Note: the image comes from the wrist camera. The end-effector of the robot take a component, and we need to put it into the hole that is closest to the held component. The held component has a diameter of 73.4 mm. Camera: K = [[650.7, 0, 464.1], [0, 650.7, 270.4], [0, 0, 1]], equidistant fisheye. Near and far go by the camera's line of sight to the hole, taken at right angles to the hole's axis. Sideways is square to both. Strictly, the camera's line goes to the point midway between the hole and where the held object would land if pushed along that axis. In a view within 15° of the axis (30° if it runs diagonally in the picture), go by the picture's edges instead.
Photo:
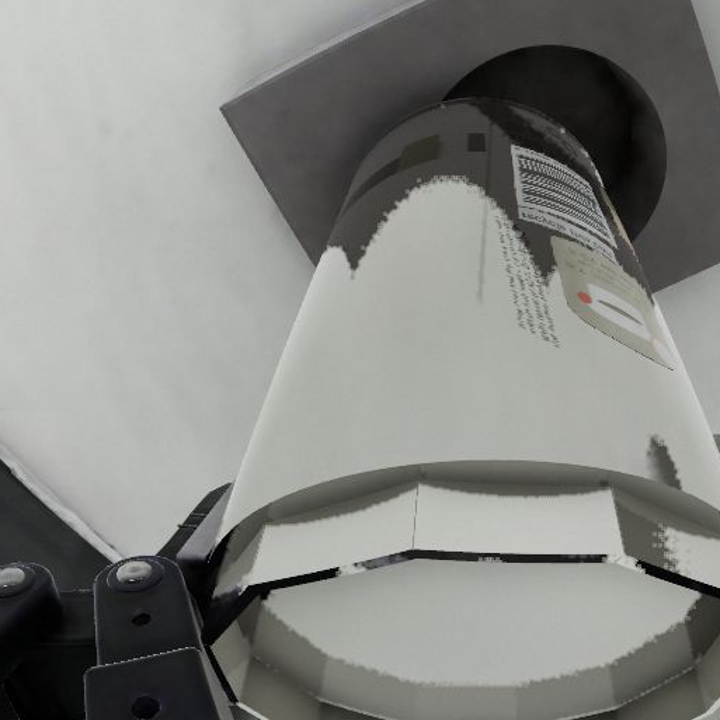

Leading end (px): (476, 225)
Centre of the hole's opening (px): (547, 172)
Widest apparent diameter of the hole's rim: 253 px
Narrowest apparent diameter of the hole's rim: 234 px
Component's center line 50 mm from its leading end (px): (478, 327)
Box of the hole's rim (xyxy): [418, 45, 666, 284]
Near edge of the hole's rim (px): (499, 55)
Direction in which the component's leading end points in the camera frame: [0.01, -0.50, 0.87]
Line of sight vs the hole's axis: 23°
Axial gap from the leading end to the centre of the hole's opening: 0.009 m
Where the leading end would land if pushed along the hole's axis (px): (473, 212)
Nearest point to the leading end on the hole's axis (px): (553, 183)
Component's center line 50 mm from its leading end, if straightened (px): (502, 321)

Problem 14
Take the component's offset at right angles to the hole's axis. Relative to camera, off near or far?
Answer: Far

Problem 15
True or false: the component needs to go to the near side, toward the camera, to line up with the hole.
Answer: True

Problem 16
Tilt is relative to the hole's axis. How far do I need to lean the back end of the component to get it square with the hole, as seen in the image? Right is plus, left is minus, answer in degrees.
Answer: 6°
